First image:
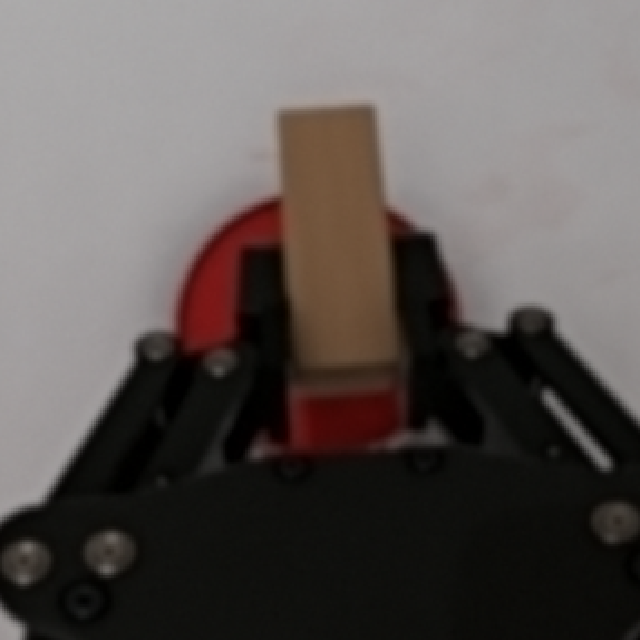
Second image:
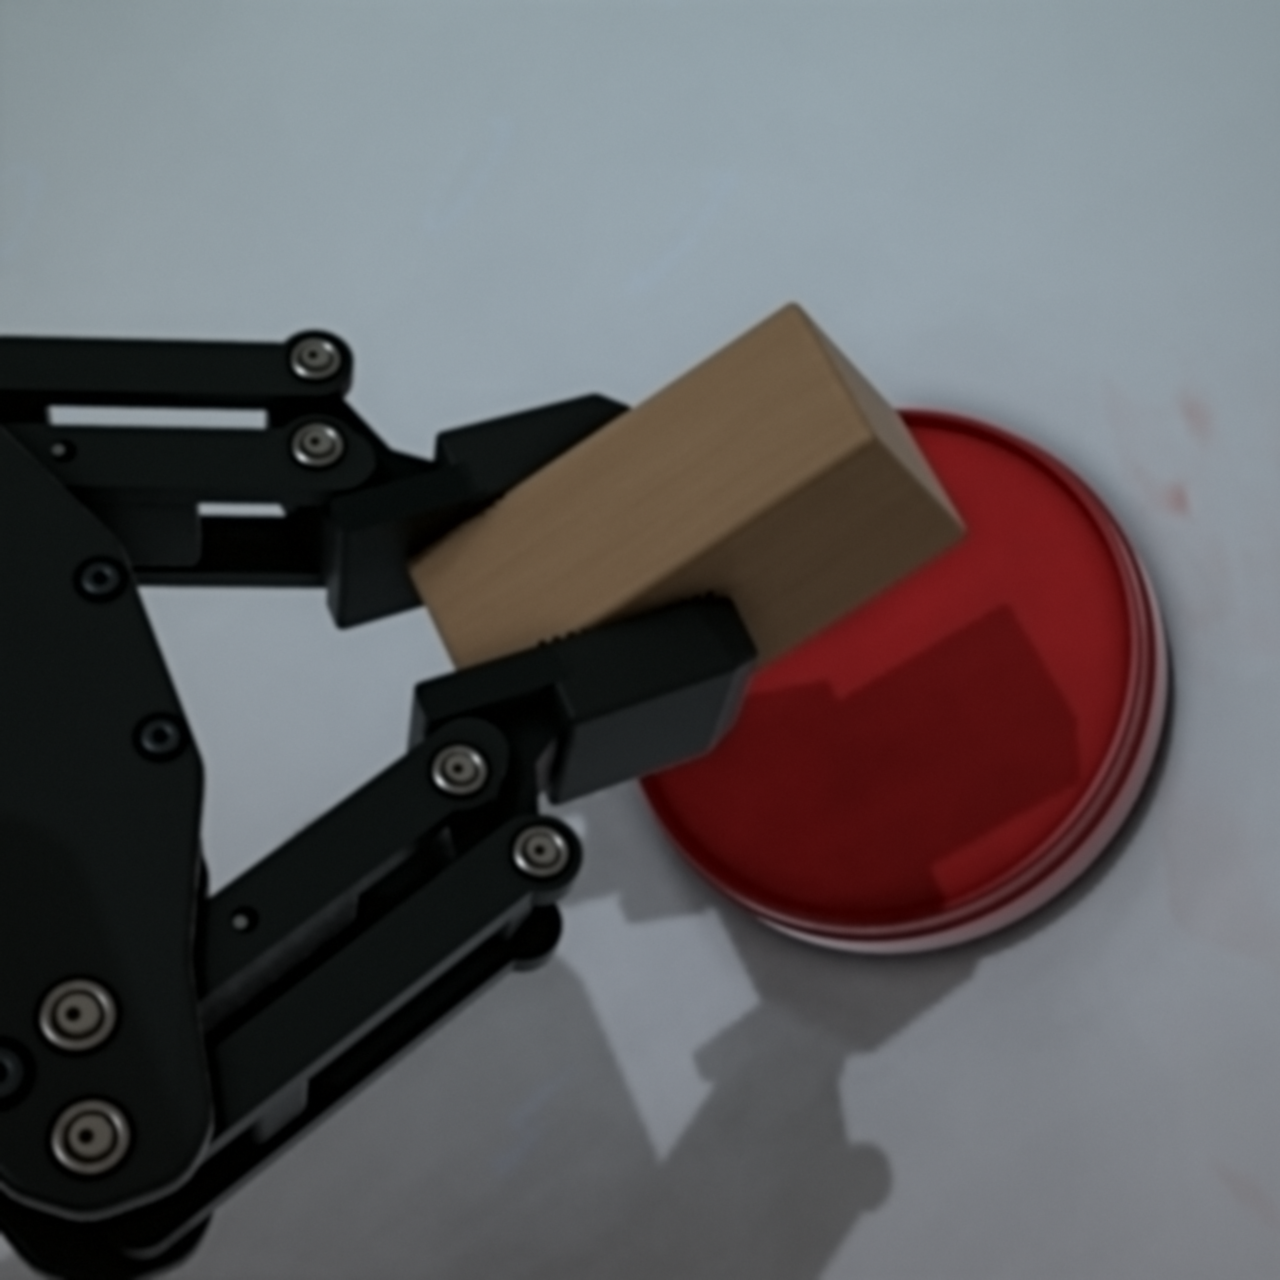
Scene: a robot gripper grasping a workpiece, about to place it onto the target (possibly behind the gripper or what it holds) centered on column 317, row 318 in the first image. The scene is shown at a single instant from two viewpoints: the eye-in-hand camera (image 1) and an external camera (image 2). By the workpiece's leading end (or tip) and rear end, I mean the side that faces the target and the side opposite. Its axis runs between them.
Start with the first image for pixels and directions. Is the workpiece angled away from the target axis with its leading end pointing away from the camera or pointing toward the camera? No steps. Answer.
Away
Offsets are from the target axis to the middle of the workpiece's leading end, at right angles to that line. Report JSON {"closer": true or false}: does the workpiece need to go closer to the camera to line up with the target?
{"closer": false}
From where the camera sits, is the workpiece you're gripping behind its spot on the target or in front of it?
In front
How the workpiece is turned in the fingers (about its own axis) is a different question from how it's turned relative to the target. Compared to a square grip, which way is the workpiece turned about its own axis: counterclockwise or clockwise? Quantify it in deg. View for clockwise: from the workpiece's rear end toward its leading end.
Counterclockwise, 1°
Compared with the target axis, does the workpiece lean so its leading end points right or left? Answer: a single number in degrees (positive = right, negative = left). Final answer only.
0
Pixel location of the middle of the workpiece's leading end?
[334, 277]
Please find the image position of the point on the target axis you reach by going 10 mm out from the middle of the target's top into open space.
[317, 306]
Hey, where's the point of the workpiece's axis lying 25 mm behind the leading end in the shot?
[335, 238]
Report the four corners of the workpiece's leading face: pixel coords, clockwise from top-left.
[281, 170], [368, 164], [391, 390], [296, 397]
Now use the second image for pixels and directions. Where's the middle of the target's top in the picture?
[870, 660]
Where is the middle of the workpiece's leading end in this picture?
[748, 591]
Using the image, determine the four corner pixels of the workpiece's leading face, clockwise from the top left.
[538, 642], [895, 407], [973, 538], [603, 774]
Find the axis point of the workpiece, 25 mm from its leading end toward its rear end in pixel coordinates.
[649, 516]
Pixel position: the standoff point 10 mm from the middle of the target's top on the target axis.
[845, 635]
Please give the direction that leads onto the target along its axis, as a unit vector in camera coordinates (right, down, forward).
[0.37, 0.29, 0.89]
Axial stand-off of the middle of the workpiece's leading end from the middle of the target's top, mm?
39.7 mm
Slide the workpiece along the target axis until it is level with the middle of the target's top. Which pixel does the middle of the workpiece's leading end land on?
[859, 695]
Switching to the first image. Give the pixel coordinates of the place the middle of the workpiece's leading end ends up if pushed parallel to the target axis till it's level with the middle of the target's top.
[332, 331]
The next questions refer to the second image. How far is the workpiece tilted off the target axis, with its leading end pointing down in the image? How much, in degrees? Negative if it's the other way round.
-1
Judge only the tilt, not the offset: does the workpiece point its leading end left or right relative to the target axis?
Right
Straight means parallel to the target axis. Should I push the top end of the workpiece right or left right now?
Right
